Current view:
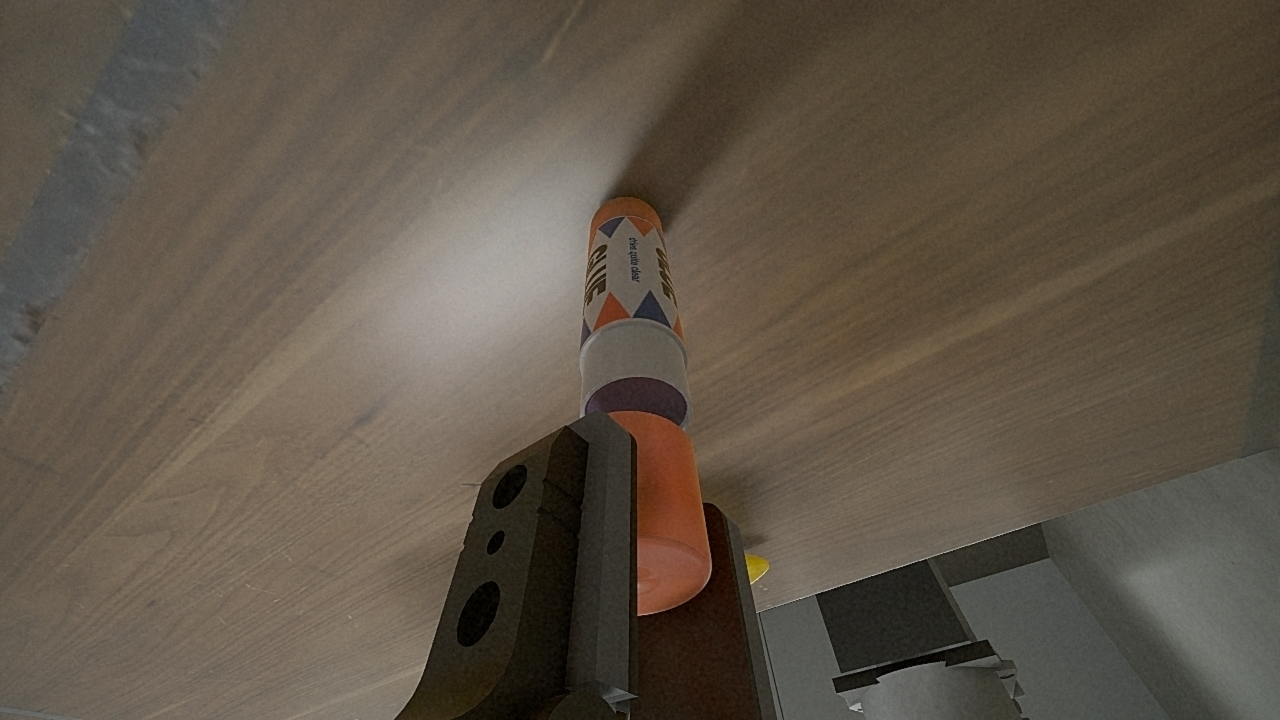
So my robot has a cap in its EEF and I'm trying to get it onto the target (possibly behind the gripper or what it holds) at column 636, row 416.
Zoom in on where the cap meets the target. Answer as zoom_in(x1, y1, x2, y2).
zoom_in(520, 320, 790, 590)
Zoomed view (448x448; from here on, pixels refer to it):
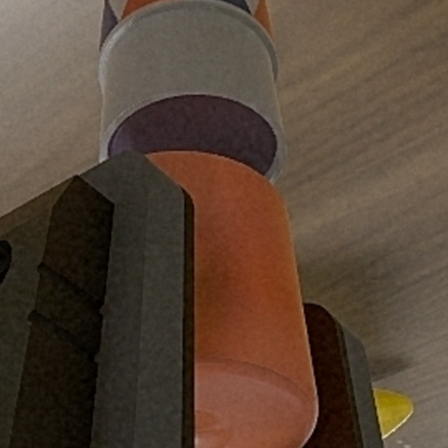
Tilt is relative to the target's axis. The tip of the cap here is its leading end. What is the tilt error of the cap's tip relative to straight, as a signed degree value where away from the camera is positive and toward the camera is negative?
+2°
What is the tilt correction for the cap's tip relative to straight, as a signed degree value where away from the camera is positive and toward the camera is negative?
-2°
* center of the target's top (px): [193, 159]
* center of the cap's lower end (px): [176, 231]
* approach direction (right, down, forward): [-0.05, -0.64, 0.77]
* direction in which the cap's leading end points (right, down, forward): [-0.05, -0.61, 0.79]
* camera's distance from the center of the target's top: 10.2 cm
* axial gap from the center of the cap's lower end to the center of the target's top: 11 mm
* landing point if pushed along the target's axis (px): [174, 161]
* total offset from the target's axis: 3 mm
